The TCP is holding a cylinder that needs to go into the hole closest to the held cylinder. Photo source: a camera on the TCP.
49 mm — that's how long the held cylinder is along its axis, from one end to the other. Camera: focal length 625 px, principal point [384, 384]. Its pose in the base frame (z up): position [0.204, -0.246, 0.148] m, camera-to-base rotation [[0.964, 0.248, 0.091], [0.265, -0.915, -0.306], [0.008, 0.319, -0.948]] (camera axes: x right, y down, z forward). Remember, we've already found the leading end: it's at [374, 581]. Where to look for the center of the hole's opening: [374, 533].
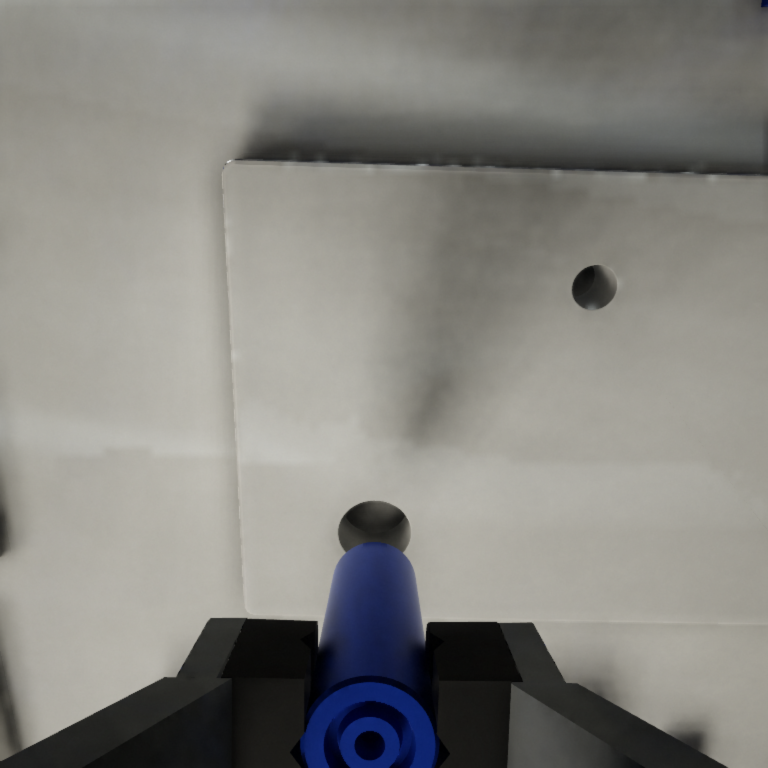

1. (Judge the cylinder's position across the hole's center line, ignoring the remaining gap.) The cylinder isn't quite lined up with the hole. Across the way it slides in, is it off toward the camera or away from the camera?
toward
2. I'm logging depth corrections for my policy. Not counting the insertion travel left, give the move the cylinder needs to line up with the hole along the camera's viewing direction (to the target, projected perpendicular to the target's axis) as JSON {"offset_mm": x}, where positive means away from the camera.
{"offset_mm": 4.5}
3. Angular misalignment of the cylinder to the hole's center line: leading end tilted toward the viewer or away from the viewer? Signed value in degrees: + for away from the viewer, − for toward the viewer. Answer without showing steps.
14.9
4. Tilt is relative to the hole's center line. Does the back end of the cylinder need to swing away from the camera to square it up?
Yes
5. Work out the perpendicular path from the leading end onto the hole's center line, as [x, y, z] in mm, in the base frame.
[1.1, -4.4, 0.0]
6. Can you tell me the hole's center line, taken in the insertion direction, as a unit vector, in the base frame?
[0.00, 0.00, -1.00]
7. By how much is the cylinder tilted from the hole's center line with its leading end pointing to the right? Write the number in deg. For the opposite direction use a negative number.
0.3
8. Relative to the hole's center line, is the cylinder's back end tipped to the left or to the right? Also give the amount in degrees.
Left, 0.3 degrees
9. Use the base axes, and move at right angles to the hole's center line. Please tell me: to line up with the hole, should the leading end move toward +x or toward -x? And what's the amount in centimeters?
+x, 0.11 cm
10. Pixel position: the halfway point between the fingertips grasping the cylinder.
[371, 663]
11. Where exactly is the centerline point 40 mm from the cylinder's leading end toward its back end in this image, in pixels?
[371, 699]
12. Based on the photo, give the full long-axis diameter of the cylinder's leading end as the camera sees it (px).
83 px
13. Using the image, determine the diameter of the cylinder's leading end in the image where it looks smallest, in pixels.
81 px
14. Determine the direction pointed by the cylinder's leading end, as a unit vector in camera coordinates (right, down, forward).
[-0.01, -0.07, 1.00]
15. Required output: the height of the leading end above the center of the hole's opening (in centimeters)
2.44 cm
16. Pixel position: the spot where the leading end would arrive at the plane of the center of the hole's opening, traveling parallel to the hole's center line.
[375, 516]
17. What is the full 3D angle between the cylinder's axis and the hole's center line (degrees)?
14.9 degrees
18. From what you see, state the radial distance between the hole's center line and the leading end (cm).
0.45 cm
